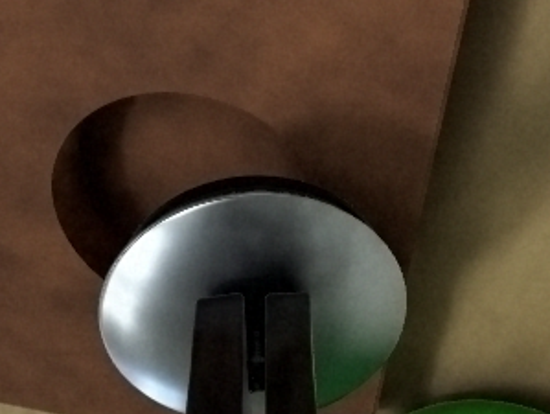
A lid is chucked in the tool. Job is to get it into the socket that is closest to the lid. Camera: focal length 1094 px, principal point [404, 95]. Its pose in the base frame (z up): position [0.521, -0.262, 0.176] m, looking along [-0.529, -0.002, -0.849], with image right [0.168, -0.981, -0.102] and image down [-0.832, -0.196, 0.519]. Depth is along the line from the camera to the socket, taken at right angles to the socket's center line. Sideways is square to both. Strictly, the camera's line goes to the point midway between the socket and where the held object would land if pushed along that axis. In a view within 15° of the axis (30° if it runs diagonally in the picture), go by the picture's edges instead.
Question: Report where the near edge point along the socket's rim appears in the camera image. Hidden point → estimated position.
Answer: [228, 103]
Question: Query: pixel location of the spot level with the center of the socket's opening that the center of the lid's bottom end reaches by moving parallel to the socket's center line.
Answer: [273, 227]
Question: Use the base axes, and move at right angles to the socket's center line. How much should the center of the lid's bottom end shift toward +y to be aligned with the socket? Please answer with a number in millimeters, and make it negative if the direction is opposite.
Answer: +16
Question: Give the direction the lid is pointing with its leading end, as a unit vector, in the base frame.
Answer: [-0.03, 0.23, -0.97]
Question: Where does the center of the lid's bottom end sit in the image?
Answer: [254, 282]
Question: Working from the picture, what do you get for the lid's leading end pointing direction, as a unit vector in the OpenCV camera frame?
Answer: [-0.13, -0.52, 0.84]
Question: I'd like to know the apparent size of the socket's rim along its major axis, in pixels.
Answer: 285 px
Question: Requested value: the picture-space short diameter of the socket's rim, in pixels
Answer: 216 px
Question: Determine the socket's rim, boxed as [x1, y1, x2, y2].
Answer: [51, 92, 329, 319]
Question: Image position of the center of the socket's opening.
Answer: [190, 213]
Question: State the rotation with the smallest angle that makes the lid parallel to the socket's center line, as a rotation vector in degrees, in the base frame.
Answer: [-13, -2, 0]
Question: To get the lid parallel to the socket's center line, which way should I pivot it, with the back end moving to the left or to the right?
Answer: Left
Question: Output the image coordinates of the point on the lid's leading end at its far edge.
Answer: [218, 376]
